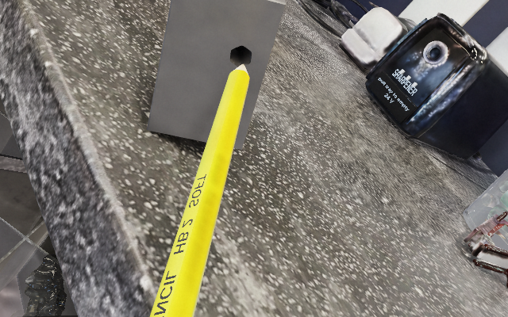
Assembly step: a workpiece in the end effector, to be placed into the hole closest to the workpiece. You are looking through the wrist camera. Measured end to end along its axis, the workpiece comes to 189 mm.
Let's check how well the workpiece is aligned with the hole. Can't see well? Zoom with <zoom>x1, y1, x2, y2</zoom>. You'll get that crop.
<zoom>190, 20, 290, 120</zoom>
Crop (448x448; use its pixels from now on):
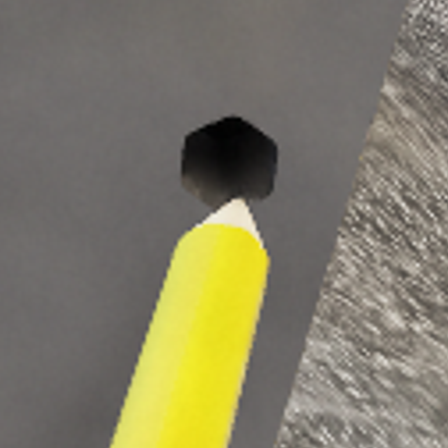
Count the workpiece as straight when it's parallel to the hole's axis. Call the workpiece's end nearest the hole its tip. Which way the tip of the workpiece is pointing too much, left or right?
It points too much to the right.
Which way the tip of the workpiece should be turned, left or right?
It should be turned to the left.
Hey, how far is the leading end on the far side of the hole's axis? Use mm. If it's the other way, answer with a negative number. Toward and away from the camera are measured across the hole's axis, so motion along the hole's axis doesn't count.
-1.6
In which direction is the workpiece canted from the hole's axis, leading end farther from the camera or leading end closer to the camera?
Farther
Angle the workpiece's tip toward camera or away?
toward
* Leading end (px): [240, 197]
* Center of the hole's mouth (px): [229, 165]
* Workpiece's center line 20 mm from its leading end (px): [212, 299]
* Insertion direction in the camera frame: [-0.04, -0.54, 0.84]
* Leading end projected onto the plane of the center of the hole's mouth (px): [237, 146]
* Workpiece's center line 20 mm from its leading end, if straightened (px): [247, 308]
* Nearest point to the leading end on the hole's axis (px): [232, 217]
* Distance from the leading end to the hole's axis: 1.8 mm
